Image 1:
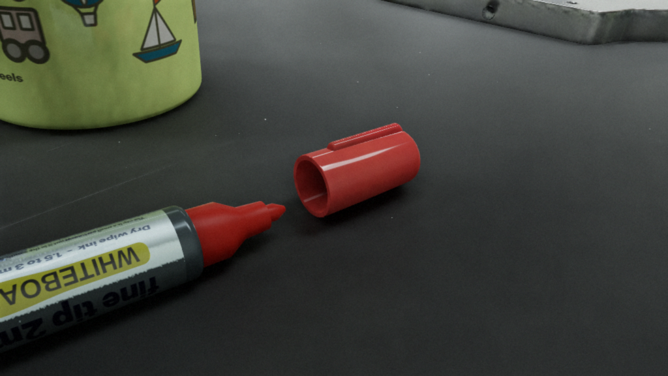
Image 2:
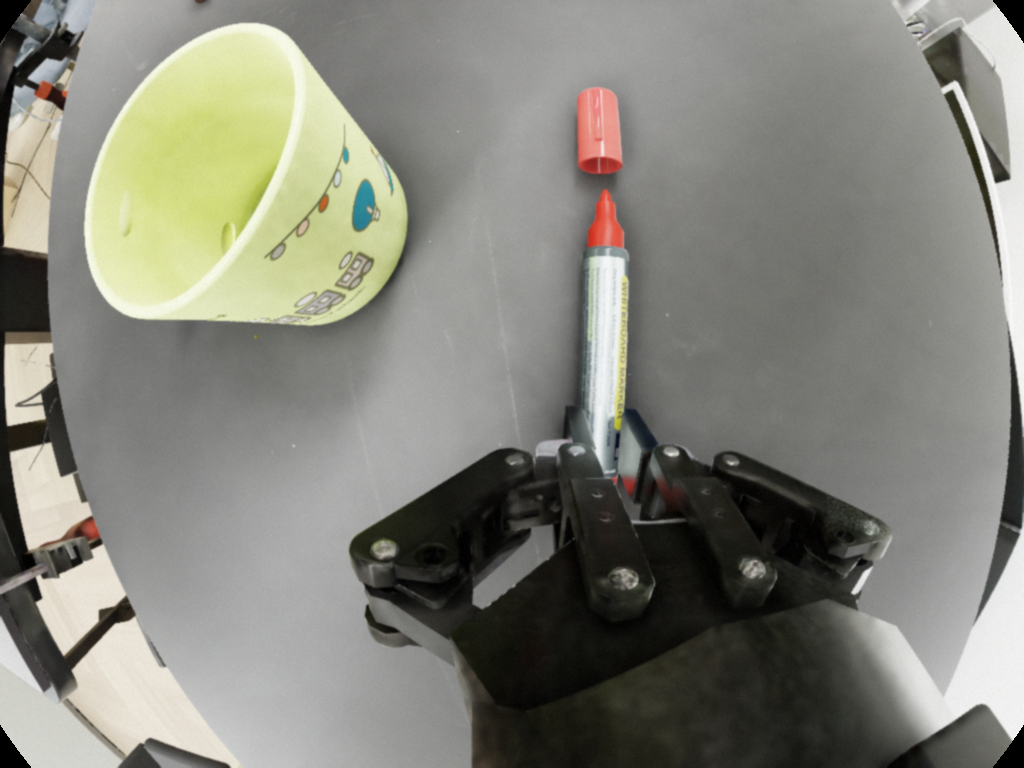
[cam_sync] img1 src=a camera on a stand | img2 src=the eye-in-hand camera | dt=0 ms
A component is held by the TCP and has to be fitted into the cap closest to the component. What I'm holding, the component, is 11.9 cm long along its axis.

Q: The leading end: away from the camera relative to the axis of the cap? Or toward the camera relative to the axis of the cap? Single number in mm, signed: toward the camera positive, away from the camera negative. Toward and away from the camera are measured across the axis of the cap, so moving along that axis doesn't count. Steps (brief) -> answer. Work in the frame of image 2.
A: Image 2: leading end at [605, 189], cap at [600, 165]
Image 1: leading end at [285, 208], cap at [311, 186]
Let g be the gap along the axis, d the offset away from image 2's camera, and s the offset to the right in image 2
s ≈ 1.8 mm
In image 2 it looks 9.9 mm out along the axis: 0.91 g + 0.41 d = 9.9
In image 1 it looks 3.1 mm across the axis (down is positive): 0.88 d + 0.47 s = 3.1
Solving: g = 9.7 mm, d = 2.6 mm
Answer: -2.6
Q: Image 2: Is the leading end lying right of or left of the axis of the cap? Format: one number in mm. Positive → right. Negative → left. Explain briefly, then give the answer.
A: Leading end at [605, 189], cap at [600, 165]
Gap along the axis ≈ 9.7 mm
Pushed straight in, it lands at [604, 168]
Its miss has a component of 4.4 px right
Scale that way ≈ 2.45 px/mm
Offset = 4.4 / 2.45 = 1.8 mm
Answer: +1.8
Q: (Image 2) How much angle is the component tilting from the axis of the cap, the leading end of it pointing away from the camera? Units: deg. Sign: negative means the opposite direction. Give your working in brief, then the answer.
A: If it were straight, the component would be seen about 69° from end-on
It's seen about 68° from end-on
Its back end leans 69 - 68 = 1° toward the camera, so its leading end points away from the camera
Answer: +1
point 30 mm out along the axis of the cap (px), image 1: [208, 222]
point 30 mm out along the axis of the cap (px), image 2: [601, 235]
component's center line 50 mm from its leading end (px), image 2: [605, 310]
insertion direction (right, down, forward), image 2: [0.02, -1.00, -0.09]
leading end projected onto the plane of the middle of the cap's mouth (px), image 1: [315, 197]
